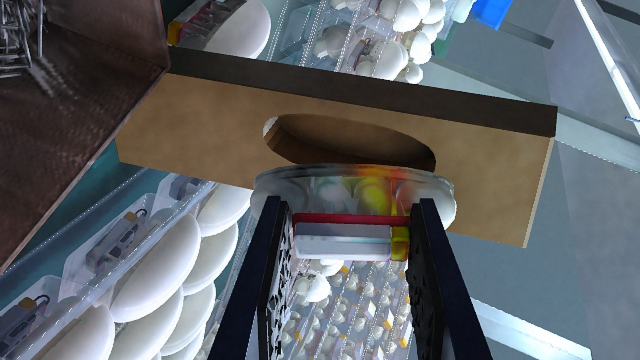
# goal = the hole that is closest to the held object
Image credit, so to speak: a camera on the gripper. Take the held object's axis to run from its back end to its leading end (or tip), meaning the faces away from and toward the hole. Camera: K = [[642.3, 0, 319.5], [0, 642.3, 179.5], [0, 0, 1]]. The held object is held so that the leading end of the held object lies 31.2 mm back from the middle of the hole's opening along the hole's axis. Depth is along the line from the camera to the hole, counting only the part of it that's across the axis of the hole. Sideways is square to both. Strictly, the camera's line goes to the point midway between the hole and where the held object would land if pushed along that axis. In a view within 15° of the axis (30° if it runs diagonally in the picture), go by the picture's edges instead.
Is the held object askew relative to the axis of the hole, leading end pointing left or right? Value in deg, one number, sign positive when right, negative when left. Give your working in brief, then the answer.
Leading end at (352, 188)
20 mm back along its center line: (351, 241)
If it were straight, that would be at (332, 230)
The difference has a component of 21.7 px right
At about 3.63 px/mm, that's 21.7 / 3.63 = 6.0 mm
Its back end leans asin(6.0 / 20) = 17° that way, so its leading end points left
Final answer: -17
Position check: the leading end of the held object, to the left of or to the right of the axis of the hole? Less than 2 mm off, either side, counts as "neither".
right
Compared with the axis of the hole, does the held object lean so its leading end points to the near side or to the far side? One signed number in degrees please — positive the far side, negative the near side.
-4
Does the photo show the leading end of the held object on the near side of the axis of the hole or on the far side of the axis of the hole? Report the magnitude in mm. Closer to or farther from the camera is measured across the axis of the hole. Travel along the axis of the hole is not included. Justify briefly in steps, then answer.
Leading end at (352, 188), hole at (346, 148)
Gap along the axis ≈ 31.2 mm
Pushed straight in, it lands at (379, 135)
Its miss has a component of 27.2 px to the near side
Scale that way ≈ 2.38 px/mm
Offset = 27.2 / 2.38 = 11.4 mm
Final answer: near side, 11.4 mm
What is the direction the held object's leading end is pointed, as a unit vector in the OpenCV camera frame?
[0.06, -0.72, 0.69]
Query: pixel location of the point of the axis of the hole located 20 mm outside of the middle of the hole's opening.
(328, 181)
